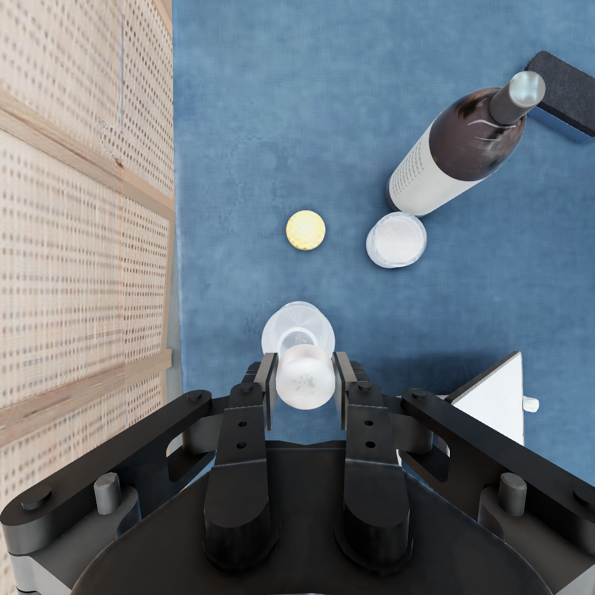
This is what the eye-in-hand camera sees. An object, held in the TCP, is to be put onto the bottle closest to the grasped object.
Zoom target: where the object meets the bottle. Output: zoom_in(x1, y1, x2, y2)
zoom_in(270, 300, 370, 400)
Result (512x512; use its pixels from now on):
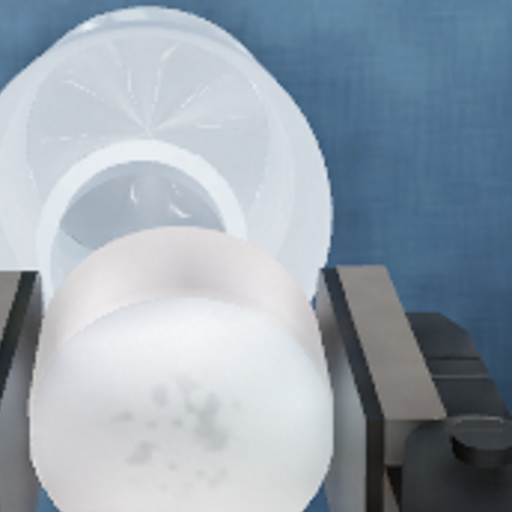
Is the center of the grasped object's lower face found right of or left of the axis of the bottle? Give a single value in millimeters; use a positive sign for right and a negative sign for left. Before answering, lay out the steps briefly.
Leading end at [179, 355], bottle at [141, 245]
Gap along the axis ≈ 59.9 mm
Pushed straight on, it lands at [173, 245]
Its miss has a component of 31.8 px right
Scale that way ≈ 6.84 px/mm
Offset = 31.8 / 6.84 = 4.6 mm
Answer: +4.6
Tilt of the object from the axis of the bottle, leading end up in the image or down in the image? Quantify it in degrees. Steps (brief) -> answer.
Leading end at [179, 355]
10 mm back along its center line: [180, 407]
If it were straight, that would be at [180, 382]
The difference has a component of 26.0 px down in the image
At about 10.01 px/mm, that's 26.0 / 10.01 = 2.6 mm
Its back end leans asin(2.6 / 10) = 15° that way, so its leading end points up in the image
Answer: Up, 15 degrees
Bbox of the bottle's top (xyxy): [35, 139, 248, 352]
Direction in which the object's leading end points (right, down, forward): [0.01, -0.28, 0.96]
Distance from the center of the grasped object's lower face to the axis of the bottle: 4.6 mm
